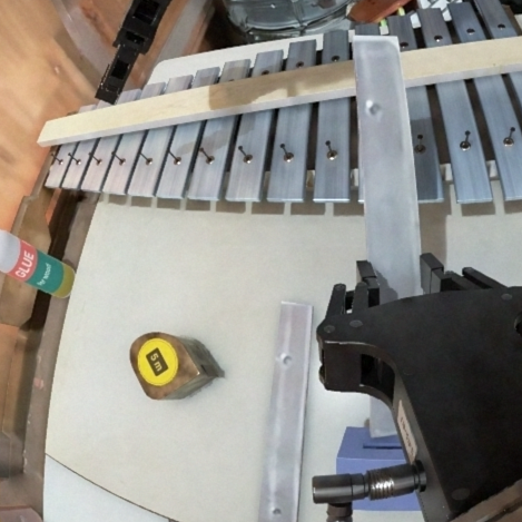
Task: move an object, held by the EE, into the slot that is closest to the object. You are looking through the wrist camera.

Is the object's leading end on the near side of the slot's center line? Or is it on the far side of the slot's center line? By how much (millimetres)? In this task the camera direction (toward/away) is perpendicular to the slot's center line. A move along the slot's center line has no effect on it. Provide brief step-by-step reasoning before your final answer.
Leading end at [396, 433], slot at [390, 446]
Gap along the axis ≈ 4.5 mm
Pushed straight in, it lands at [396, 438]
Its miss has a component of 7.3 px to the far side
Scale that way ≈ 0.92 px/mm
Offset = 7.3 / 0.92 = 7.9 mm
Final answer: Far side, 7.9 mm
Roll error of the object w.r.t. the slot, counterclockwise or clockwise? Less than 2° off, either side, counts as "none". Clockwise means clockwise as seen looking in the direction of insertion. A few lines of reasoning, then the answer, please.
Across its leading end, its midline runs from [371, 437] to [421, 428]
Matched to the slot, that would run from [370, 433] to [422, 432]
So it's rolled about 16° counterclockwise
Final answer: Counterclockwise
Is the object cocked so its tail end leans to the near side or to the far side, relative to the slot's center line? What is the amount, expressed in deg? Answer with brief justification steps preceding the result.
If it were straight, the object would be seen about 53° from end-on
It's seen about 53° from end-on
Its tail end leans 53 - 53 = 0°
Final answer: 0°
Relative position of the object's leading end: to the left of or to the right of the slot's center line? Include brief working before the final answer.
Leading end at [396, 433], slot at [390, 446]
Gap along the axis ≈ 4.5 mm
Pushed straight in, it lands at [396, 438]
Its miss has a component of 5.5 px right
Scale that way ≈ 1.7 px/mm
Offset = 5.5 / 1.7 = 3.2 mm
Final answer: Right
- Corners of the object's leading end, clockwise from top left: [370, 435], [420, 426], [422, 430], [371, 439]
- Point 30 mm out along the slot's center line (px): [392, 408]
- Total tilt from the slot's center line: 1°
